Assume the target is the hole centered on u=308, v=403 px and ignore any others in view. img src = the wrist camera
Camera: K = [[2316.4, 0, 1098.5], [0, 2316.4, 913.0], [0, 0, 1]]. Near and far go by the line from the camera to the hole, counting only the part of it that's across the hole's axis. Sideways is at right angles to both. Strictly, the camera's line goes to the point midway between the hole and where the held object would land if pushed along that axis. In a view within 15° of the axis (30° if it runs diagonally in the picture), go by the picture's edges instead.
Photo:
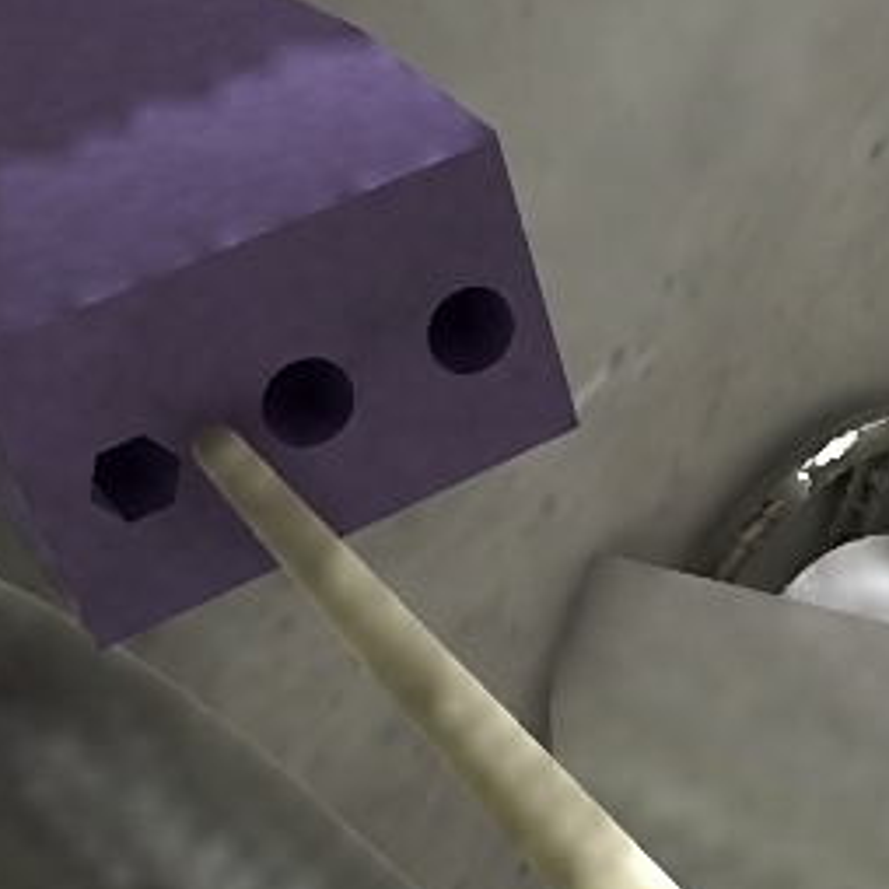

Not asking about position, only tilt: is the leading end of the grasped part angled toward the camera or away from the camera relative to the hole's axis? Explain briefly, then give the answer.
If it were straight, the grasped part would be seen about 33° from end-on
It's seen about 16° from end-on
Its tail end leans 33 - 16 = 17° toward the camera, so its leading end points away from the camera
So: Away
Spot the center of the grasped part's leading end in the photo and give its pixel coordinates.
(214, 445)
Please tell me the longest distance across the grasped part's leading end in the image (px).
51
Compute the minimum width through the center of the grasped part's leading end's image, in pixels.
48
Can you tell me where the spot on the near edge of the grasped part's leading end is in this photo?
(197, 427)
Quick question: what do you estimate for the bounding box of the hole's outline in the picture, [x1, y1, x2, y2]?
[261, 357, 354, 447]
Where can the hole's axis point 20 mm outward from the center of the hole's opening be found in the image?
(385, 479)
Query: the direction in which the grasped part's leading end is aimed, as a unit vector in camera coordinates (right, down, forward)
[-0.49, -0.37, 0.79]
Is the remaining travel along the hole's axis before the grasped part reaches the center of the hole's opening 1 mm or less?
Yes
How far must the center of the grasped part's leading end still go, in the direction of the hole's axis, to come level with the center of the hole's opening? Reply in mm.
0.9 mm
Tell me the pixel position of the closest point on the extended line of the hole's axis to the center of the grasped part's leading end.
(312, 406)
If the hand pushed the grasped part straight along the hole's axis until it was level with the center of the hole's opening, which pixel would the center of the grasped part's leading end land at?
(211, 442)
